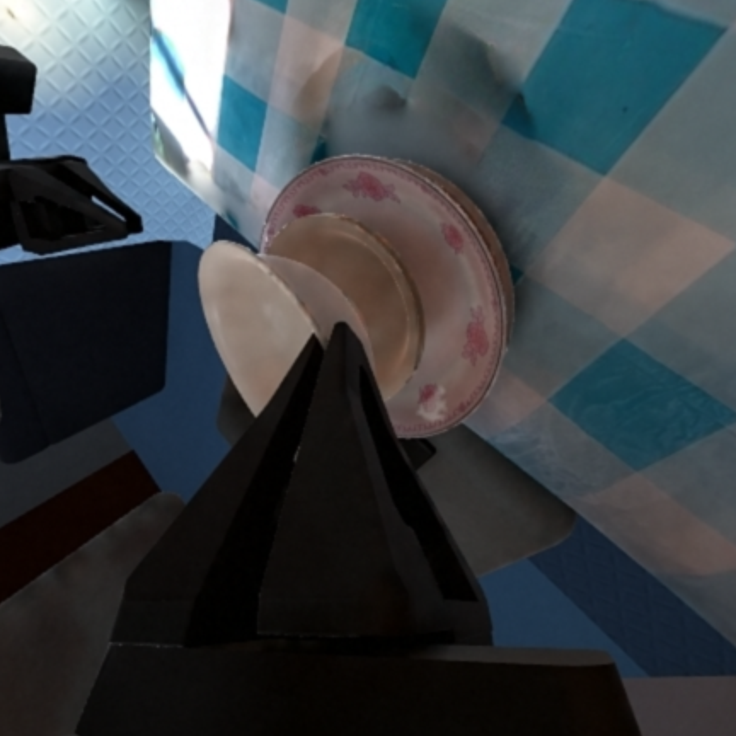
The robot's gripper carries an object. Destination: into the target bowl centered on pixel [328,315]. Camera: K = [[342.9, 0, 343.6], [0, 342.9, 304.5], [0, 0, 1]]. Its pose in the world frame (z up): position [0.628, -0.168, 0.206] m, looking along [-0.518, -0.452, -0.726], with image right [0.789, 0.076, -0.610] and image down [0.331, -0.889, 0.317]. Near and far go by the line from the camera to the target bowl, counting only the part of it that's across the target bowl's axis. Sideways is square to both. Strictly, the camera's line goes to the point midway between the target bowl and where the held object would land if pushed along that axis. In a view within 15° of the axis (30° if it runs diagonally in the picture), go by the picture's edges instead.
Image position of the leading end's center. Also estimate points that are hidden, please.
(335, 326)

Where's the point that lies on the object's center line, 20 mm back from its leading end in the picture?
(305, 344)

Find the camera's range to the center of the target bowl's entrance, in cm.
19.8 cm

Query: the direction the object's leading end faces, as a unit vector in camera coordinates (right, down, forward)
[0.71, -0.40, 0.58]

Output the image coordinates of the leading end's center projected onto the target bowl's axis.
(311, 324)

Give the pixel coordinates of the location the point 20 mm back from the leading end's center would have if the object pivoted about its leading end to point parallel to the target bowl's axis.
(309, 341)

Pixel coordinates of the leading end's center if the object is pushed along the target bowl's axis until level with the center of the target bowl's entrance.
(352, 316)

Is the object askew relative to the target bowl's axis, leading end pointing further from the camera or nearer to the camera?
Nearer

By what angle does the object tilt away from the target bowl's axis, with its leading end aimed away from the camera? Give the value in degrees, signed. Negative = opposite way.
-11

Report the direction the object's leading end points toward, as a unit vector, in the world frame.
[0.13, 0.14, -0.98]

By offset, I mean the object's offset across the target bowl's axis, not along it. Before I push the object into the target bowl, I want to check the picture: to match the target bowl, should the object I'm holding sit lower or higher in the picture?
higher

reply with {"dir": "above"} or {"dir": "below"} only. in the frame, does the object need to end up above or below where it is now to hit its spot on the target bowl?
{"dir": "above"}

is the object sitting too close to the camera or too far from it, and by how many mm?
too close to the camera, 16 mm

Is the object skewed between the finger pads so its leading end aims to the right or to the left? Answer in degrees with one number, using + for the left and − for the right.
-34

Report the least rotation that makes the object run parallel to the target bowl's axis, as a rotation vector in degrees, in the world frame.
[-8, 7, 0]

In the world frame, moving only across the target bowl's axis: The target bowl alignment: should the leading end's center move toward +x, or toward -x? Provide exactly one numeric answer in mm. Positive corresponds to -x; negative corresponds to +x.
17

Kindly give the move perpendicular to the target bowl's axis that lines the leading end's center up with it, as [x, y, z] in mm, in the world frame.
[-16.6, -6.0, 0.0]
